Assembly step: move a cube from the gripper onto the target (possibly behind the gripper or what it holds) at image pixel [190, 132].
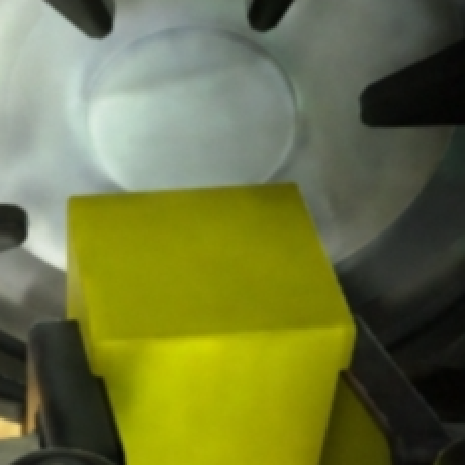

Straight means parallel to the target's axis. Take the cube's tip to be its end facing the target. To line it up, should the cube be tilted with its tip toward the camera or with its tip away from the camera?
Tilt it 2° with its tip toward the camera.
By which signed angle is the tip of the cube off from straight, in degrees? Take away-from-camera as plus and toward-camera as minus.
+2°
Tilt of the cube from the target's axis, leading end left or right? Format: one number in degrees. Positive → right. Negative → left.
-10
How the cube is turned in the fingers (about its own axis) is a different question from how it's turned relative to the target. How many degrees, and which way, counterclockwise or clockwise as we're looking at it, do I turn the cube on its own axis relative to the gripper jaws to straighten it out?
2 degrees clockwise
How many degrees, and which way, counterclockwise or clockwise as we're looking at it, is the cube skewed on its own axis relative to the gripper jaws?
2 degrees counterclockwise
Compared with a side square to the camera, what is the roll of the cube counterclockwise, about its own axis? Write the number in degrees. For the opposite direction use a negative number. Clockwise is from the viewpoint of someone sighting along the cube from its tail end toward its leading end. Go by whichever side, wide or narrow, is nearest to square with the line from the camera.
-14
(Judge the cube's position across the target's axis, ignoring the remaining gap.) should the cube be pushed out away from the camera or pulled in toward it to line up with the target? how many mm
pulled in toward the camera, 2.1 mm
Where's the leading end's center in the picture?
(176, 277)
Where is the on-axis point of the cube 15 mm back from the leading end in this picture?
(195, 352)
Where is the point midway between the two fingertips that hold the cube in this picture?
(191, 376)
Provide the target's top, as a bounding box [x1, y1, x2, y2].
[91, 44, 292, 212]
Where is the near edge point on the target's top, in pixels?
(191, 44)
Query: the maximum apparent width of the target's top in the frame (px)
201 px
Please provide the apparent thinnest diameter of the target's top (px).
166 px
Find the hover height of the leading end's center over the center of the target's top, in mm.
30.6 mm
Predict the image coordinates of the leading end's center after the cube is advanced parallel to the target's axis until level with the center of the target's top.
(178, 144)
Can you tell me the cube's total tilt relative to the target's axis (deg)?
10°
